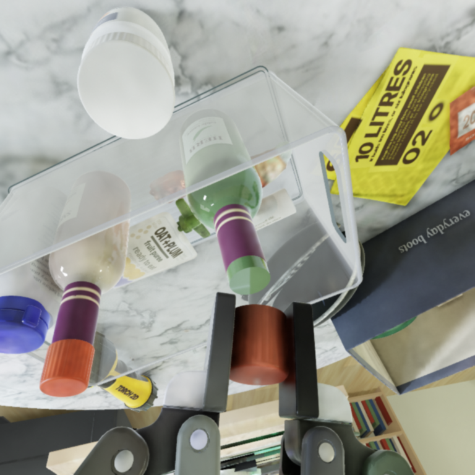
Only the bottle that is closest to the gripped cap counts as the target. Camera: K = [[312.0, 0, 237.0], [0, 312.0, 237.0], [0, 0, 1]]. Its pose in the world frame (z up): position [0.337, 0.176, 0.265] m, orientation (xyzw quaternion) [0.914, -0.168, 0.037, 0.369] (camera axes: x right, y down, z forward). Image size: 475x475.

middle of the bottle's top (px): (250, 281)
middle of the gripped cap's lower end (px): (256, 318)
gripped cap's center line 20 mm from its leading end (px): (256, 370)
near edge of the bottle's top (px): (246, 268)
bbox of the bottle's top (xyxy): [229, 266, 270, 294]
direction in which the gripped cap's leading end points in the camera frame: [0.05, -0.76, 0.65]
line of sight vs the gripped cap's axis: 64°
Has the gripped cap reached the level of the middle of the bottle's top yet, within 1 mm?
no
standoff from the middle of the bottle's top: 27.8 mm
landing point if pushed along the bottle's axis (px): (242, 267)
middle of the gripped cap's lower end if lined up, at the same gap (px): (264, 331)
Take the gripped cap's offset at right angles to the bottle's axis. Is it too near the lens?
Yes
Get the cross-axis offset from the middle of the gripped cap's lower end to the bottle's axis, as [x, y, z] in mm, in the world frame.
[0.7, -11.9, 0.0]
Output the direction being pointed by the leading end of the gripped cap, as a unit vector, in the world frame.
[0.26, 0.05, -0.96]
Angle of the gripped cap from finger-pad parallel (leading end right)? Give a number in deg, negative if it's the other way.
0
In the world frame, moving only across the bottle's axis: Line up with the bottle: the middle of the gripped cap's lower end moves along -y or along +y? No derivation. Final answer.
-y
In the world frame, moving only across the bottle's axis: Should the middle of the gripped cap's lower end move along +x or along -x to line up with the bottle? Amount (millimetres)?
+x, 0.7 mm
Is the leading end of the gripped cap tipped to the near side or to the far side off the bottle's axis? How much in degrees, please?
near side, 4°
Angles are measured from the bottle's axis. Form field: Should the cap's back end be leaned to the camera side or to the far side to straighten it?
The back end should be leaned 4° to the camera side.
